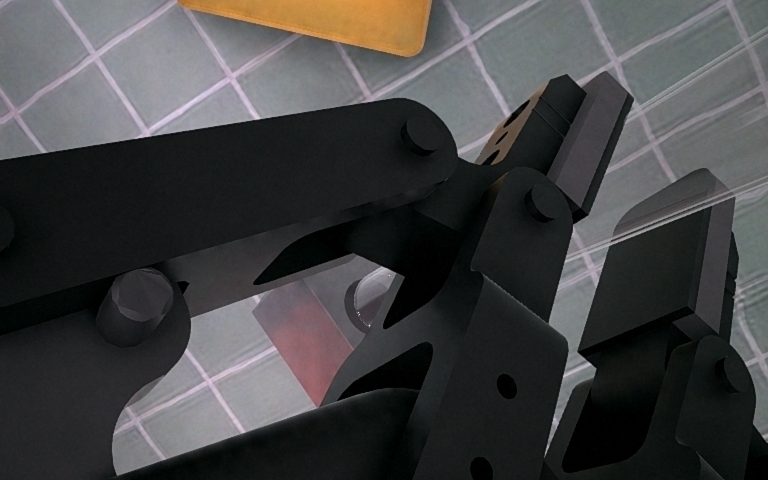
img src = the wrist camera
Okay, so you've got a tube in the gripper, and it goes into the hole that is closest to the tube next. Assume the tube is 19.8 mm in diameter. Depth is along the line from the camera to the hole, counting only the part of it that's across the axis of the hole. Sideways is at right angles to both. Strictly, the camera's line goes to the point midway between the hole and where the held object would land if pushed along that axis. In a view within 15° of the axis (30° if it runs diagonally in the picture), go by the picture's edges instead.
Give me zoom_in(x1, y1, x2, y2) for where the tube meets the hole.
zoom_in(330, 250, 450, 370)
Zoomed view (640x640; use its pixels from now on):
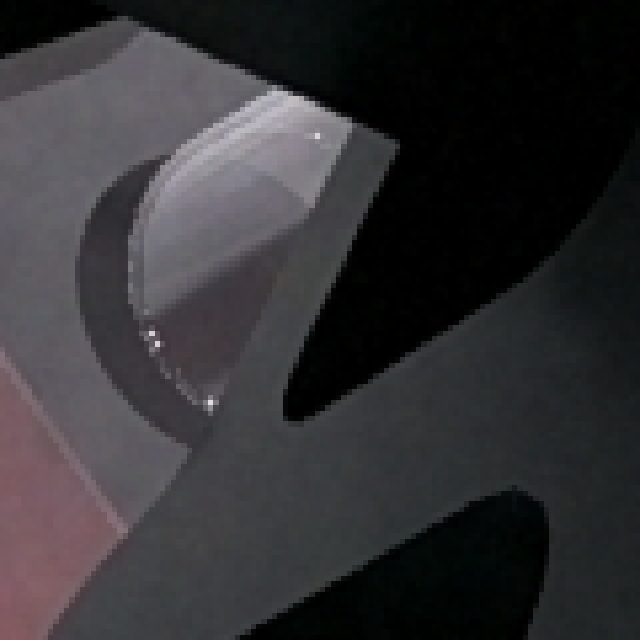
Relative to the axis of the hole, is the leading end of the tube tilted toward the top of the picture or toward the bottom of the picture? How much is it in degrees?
up, 4°
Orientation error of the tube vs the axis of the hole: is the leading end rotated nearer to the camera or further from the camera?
further
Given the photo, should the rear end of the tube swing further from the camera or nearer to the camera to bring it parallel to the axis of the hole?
further
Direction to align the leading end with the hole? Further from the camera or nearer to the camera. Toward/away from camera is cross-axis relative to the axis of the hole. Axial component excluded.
further
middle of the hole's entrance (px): (224,304)
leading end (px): (277,277)
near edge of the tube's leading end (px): (157,365)
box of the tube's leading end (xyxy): [126, 120, 424, 437]
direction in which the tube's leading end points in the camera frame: [-0.39, 0.28, 0.88]
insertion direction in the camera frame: [-0.49, 0.44, 0.76]
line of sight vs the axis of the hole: 36°
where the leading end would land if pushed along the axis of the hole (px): (214,325)
